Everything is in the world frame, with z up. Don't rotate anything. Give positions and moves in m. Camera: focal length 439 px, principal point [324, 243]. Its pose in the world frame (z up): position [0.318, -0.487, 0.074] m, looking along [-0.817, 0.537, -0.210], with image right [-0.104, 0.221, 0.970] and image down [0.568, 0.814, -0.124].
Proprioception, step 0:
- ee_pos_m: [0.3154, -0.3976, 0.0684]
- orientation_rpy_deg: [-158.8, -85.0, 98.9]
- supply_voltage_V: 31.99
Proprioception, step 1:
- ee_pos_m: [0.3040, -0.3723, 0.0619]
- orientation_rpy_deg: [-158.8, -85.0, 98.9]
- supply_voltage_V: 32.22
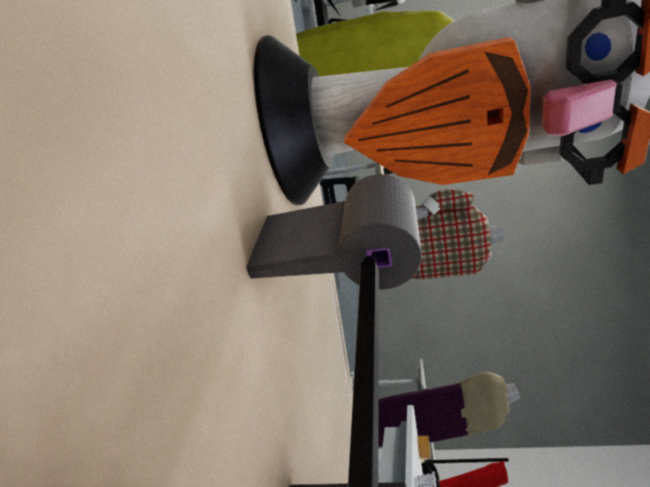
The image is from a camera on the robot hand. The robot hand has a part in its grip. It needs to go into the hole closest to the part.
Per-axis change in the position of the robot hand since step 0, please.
[-0.0114, 0.0253, -0.0065]
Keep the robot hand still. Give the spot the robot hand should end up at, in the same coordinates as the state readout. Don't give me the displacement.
[0.3040, -0.3723, 0.0619]
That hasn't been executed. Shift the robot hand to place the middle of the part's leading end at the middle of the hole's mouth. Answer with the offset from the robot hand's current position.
[-0.0021, 0.0023, 0.0034]
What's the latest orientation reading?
[-158.8, -85.0, 98.9]
